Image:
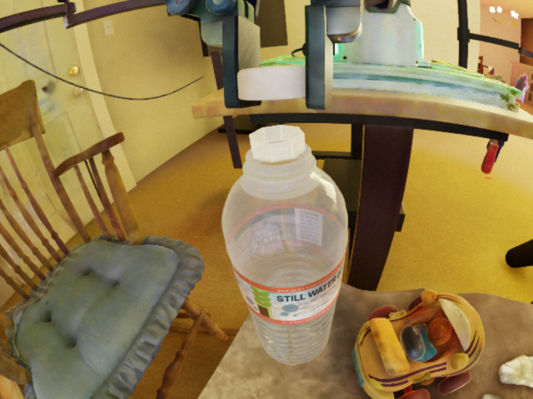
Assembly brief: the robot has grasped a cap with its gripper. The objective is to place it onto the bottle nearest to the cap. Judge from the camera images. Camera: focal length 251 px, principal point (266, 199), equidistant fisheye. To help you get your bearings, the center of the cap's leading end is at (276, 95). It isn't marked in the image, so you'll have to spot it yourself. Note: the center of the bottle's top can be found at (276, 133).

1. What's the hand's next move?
Tilt the cap's top 3 deg left and 5 deg toward the camera, pivoting on its lower end. Shift the cap 2 mm left. Then guide it straight on.
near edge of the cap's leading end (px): (277, 100)
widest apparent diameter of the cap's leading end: 75 px
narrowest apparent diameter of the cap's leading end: 9 px
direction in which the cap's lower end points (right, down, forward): [0.07, 0.86, 0.51]
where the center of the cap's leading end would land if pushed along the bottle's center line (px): (280, 134)
